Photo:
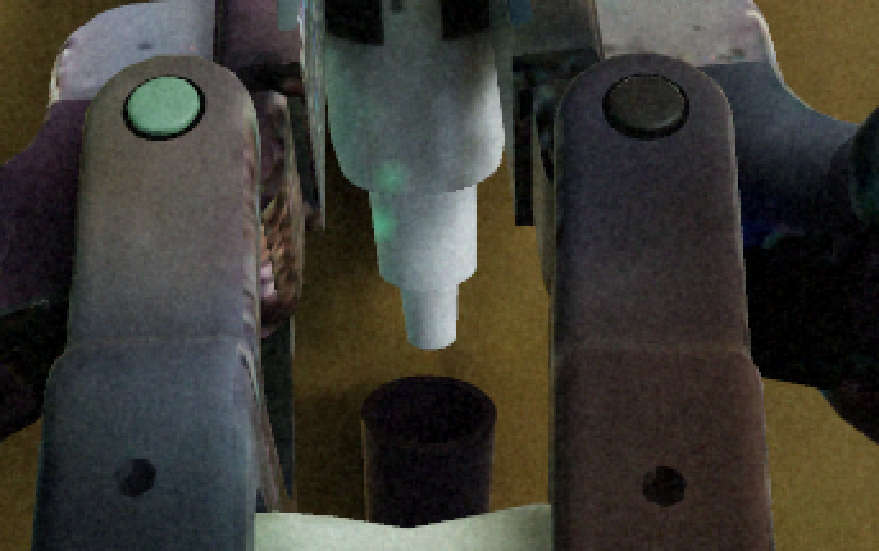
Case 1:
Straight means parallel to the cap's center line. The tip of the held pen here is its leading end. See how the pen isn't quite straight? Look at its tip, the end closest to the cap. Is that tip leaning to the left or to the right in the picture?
Right

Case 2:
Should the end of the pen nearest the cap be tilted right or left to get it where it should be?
left
